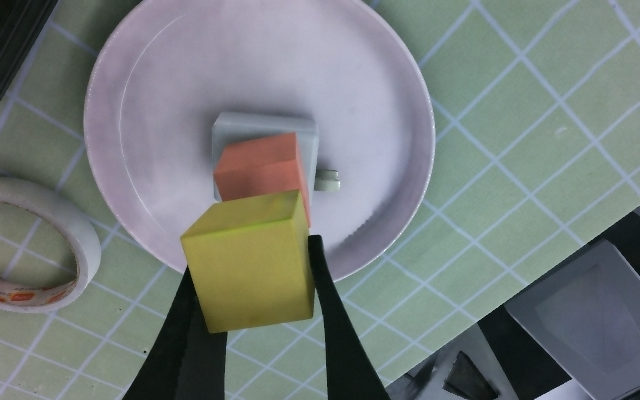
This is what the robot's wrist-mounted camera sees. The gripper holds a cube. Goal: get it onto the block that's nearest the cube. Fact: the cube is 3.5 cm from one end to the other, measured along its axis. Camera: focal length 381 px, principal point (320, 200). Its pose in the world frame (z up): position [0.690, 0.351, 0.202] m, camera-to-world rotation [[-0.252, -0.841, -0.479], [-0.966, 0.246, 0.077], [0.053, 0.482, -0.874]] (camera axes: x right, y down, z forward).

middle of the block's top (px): (264, 202)
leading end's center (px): (266, 236)
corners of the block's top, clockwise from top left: (211, 173), (296, 158), (311, 228), (235, 242)
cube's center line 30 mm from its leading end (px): (251, 272)
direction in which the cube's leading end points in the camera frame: [0.02, -0.28, 0.96]
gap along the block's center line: 21.6 mm
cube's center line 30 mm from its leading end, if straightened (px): (259, 289)
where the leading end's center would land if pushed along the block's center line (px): (269, 208)
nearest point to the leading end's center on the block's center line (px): (259, 230)
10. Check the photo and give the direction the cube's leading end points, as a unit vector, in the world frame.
[-0.23, -0.01, -0.97]
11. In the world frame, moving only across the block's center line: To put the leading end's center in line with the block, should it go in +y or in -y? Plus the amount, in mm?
+y, 1.3 mm
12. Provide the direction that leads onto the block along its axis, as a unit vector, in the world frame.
[0.00, 0.00, -1.00]
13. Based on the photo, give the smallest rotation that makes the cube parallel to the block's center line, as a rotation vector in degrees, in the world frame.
[1, -13, 0]
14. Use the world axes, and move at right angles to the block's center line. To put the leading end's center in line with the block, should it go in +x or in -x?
+x
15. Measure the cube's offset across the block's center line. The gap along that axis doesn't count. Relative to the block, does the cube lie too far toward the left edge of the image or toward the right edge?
It lies too far toward the right edge.
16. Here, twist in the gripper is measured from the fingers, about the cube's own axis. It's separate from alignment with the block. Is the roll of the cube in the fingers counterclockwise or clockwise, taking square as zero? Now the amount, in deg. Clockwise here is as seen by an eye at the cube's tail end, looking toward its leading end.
counterclockwise, 3°
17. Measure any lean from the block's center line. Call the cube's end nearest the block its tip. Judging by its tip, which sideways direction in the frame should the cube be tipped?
Left
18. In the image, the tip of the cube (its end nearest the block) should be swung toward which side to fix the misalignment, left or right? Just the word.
left
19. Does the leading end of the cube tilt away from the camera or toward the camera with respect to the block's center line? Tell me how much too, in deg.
away, 12°
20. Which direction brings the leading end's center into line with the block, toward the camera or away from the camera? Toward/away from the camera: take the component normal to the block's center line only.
toward
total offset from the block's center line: 3.9 mm
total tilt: 13°
